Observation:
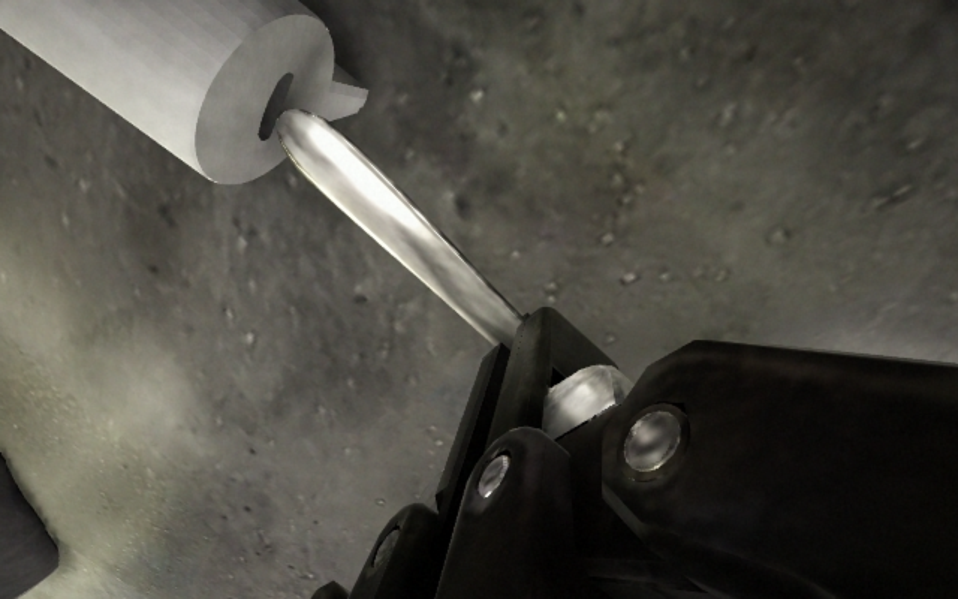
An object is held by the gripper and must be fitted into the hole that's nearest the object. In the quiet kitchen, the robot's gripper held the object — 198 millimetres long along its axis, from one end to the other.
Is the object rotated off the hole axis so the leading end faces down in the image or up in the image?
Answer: up
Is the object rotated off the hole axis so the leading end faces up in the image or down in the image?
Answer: up
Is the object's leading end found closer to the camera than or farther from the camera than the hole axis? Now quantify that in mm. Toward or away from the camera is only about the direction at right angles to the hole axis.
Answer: farther, 2 mm
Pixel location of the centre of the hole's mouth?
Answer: [273, 108]
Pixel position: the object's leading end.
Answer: [281, 118]
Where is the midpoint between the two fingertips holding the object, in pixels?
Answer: [548, 360]
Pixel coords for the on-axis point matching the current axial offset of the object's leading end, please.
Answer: [278, 112]
